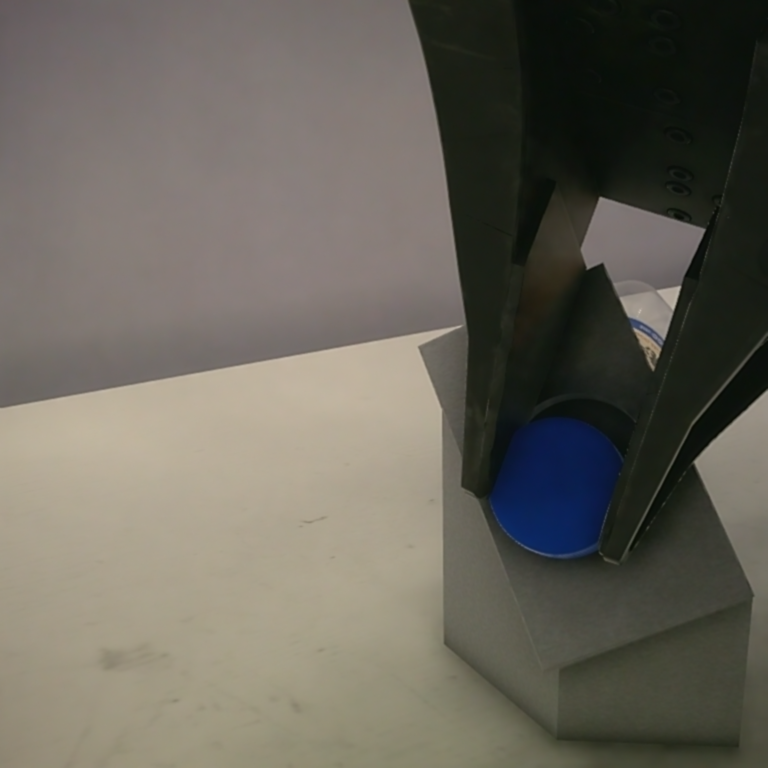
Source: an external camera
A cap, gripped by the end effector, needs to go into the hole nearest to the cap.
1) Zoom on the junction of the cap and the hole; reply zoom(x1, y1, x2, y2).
zoom(380, 360, 740, 720)
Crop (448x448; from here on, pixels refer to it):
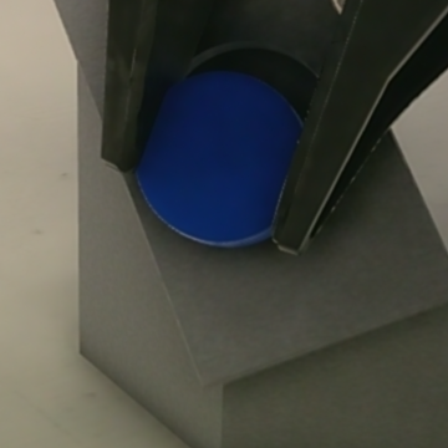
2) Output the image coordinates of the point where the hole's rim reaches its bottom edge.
(247, 220)
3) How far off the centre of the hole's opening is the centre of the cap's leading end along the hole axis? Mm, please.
Can't tell exactly when looking along the axis: about 0 to 21 mm. A look from the side would settle it.
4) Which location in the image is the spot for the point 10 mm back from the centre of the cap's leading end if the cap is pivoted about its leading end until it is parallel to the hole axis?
(219, 157)
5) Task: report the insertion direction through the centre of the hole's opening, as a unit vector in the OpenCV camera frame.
[0.31, 0.19, 0.93]
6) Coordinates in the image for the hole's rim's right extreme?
(336, 126)
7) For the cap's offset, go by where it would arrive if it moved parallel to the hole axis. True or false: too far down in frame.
True
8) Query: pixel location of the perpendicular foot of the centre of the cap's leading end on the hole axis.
(243, 128)
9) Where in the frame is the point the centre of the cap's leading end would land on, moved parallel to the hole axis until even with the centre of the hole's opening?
(229, 163)
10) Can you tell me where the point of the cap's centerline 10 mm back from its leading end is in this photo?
(219, 156)
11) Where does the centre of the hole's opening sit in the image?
(244, 129)
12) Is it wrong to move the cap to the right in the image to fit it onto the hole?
No
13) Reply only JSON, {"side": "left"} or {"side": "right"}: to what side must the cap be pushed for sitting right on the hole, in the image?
{"side": "right"}
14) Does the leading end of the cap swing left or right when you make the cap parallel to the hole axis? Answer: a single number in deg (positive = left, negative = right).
0
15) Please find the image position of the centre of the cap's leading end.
(228, 162)
